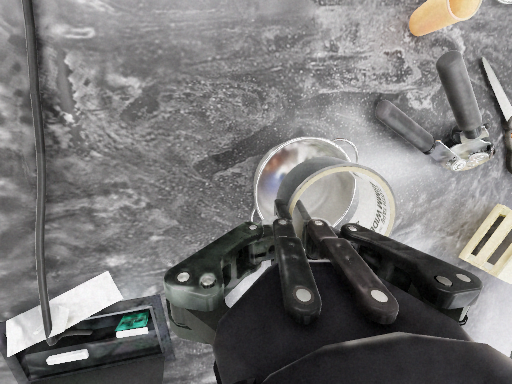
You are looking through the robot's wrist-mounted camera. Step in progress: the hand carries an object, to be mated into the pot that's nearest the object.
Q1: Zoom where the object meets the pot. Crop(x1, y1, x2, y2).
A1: crop(220, 120, 400, 300)
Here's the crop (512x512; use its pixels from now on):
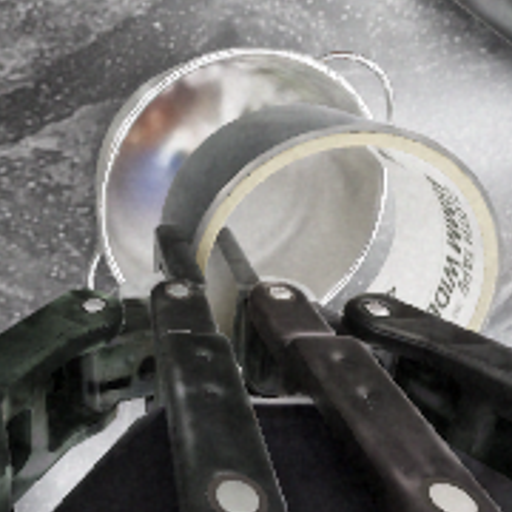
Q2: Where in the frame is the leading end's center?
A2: [285, 230]
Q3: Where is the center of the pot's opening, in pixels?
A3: [247, 203]
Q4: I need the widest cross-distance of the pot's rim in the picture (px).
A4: 292
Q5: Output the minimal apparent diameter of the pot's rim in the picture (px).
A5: 261
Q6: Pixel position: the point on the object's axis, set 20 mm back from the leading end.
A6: [305, 250]
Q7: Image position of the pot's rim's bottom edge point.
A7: [238, 334]
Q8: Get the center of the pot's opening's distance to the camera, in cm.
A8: 24.8 cm
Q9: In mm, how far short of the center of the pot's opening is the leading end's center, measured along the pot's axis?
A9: 36 mm
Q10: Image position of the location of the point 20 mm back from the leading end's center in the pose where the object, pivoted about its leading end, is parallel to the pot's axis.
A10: [313, 250]
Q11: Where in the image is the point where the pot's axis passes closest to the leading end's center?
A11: [287, 230]
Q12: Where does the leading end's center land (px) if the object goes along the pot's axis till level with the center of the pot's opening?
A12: [245, 203]
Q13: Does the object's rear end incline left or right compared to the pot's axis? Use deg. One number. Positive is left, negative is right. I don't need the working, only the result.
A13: +7
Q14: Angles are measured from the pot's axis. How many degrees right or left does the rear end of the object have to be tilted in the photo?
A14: 7° right.
